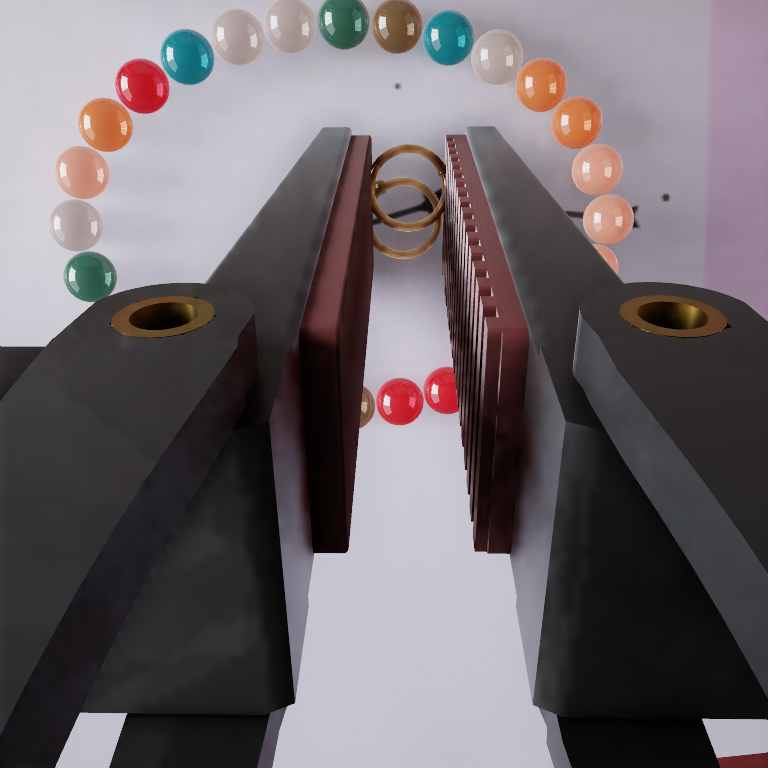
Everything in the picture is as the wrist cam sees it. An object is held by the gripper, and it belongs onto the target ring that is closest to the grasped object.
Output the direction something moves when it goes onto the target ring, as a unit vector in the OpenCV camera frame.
[-0.07, -0.19, 0.98]

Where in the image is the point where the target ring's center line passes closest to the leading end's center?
(404, 215)

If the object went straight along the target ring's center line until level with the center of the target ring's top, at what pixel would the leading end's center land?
(407, 188)

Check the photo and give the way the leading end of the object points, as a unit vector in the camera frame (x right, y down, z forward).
[0.02, -0.24, 0.97]

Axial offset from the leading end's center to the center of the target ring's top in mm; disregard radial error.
Can't tell exactly when looking along the axis: about 0 to 10 mm. A look from the side would settle it.

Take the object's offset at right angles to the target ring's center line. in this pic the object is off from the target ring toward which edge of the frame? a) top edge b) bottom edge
a

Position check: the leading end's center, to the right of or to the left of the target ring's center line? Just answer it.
right

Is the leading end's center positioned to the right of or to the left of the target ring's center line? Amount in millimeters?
right, 0.9 mm

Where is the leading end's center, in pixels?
(410, 187)

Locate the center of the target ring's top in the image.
(402, 216)
